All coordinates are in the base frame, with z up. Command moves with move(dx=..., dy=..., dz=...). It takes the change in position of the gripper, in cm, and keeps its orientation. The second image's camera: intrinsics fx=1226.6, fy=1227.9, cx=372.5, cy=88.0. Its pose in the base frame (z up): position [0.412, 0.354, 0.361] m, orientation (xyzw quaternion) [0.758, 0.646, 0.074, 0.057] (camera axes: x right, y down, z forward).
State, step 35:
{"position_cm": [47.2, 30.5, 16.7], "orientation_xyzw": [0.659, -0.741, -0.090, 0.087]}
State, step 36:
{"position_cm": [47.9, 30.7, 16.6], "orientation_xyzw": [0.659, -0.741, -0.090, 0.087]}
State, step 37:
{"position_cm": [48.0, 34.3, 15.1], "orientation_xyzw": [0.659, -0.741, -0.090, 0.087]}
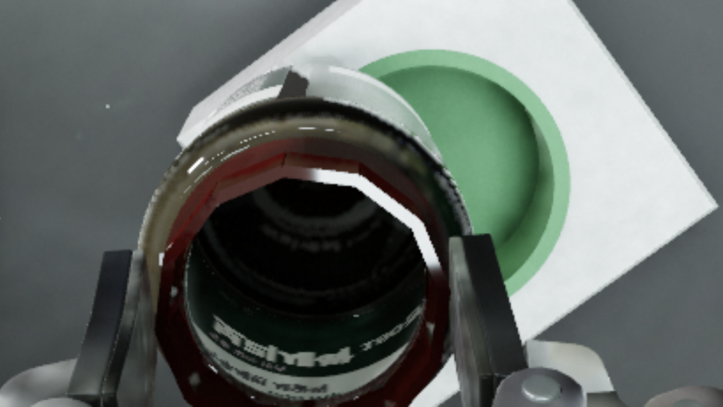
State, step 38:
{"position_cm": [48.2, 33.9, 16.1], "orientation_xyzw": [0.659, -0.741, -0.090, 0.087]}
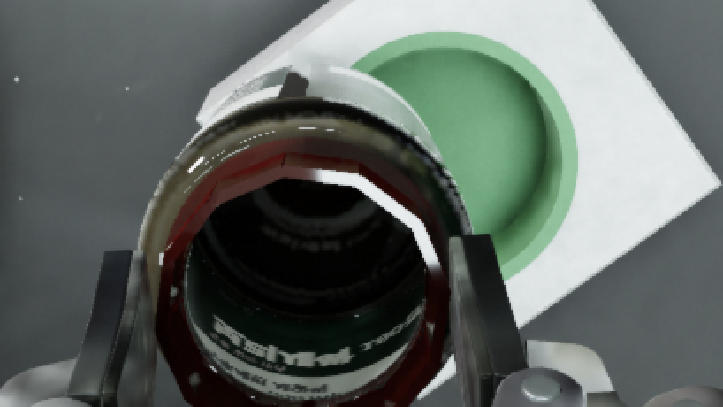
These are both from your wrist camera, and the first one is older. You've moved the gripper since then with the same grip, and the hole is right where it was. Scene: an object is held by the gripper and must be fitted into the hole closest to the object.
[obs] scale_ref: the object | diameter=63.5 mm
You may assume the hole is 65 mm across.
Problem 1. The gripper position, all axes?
[48.2, 33.9, 16.1]
